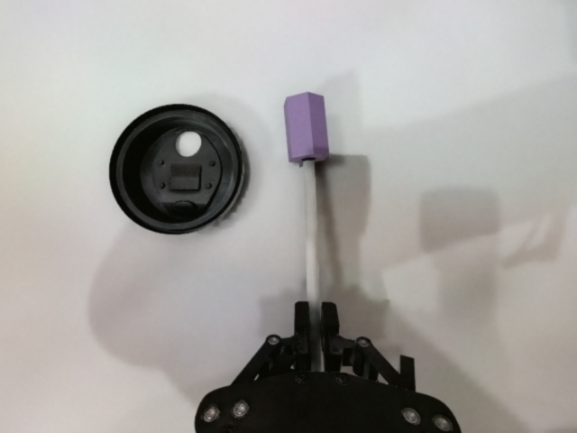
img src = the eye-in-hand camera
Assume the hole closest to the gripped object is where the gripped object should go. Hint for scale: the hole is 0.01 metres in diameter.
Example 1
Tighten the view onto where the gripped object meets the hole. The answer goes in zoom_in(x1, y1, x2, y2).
zoom_in(260, 130, 360, 230)
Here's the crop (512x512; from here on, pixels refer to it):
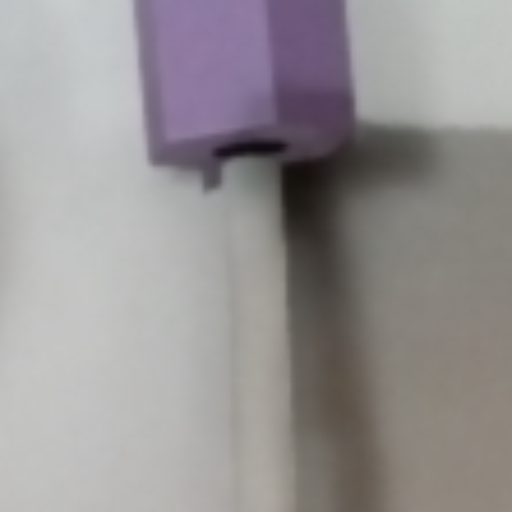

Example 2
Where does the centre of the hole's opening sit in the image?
x=250, y=149

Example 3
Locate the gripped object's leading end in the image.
x=251, y=168

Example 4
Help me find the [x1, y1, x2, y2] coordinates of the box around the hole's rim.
[211, 140, 289, 158]

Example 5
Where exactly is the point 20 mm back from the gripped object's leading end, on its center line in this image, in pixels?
x=254, y=309

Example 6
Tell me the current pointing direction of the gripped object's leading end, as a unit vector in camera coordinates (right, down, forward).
[0.00, -0.96, 0.29]

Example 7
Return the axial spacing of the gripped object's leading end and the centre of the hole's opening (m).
0.0010

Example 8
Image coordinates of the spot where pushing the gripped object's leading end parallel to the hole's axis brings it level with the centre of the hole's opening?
x=250, y=160

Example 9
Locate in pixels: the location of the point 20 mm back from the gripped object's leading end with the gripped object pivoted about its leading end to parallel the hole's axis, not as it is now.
x=265, y=319

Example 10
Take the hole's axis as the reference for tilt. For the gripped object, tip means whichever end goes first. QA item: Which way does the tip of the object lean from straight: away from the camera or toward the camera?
The tip leans 16° away from the camera.

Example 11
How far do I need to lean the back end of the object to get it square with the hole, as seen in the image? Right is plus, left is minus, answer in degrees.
4°

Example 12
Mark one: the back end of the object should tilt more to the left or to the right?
right

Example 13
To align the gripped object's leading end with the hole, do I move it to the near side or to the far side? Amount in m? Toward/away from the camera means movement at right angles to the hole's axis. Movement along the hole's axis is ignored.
Unclear from this view: probably between 0.0120 m to the near side and 0.0010 m to the far side. A closer look or another angle would help.
